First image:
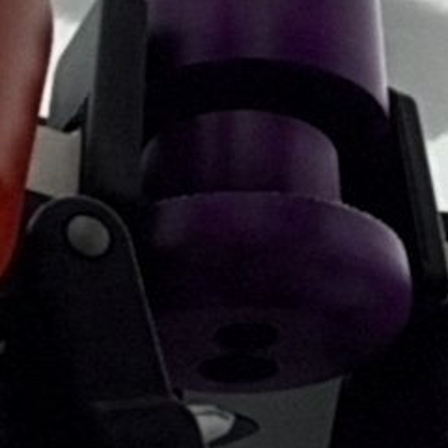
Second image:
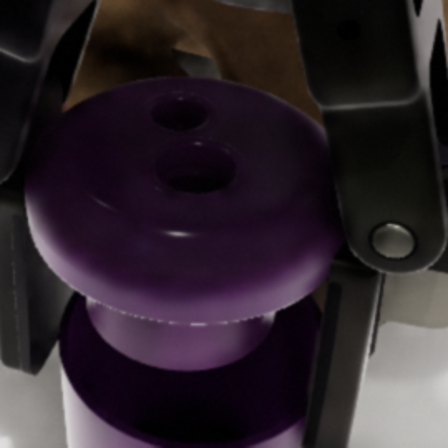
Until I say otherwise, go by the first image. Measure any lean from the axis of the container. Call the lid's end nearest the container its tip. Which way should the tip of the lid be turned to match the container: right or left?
Right

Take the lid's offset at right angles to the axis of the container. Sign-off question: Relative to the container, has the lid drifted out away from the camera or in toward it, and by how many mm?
In toward the camera, 2.3 mm

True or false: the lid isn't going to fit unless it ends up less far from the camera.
False

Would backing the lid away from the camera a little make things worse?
No

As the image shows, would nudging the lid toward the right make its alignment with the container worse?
No

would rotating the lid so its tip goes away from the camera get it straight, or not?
no
